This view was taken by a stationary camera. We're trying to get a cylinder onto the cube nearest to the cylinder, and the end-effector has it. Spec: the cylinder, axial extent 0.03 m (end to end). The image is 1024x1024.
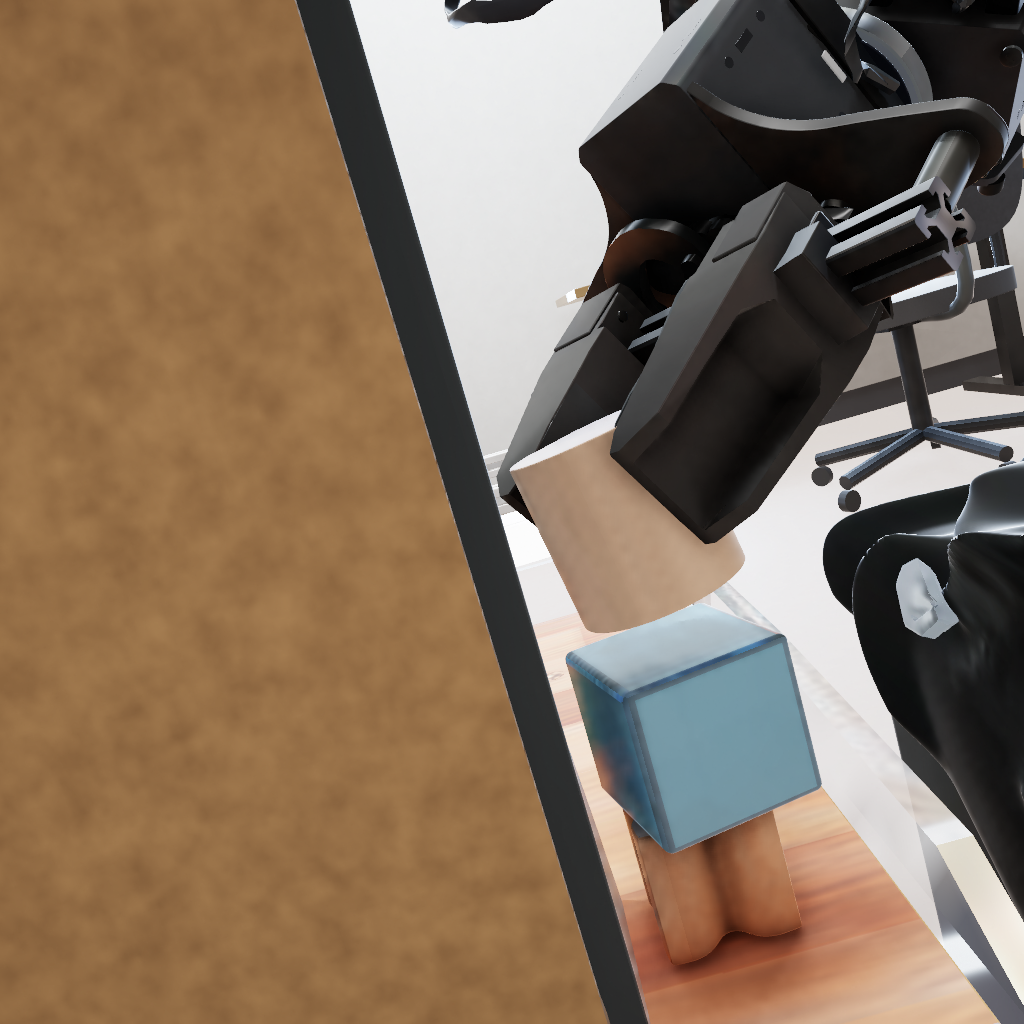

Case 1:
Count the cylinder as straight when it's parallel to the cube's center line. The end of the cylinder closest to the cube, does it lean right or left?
It leans right.
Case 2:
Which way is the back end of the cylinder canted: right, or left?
It's canted left.
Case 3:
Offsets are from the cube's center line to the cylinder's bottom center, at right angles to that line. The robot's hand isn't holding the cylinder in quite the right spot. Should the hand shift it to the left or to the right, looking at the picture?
It should shift it to the left.
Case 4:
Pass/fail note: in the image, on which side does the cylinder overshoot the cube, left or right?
Right
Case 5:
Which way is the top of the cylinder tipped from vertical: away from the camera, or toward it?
away
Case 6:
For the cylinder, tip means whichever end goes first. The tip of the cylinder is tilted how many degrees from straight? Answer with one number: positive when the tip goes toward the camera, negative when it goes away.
+2°
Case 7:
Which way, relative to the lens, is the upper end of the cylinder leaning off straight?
Away from the lens
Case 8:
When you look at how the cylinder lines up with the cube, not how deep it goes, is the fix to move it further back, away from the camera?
Yes
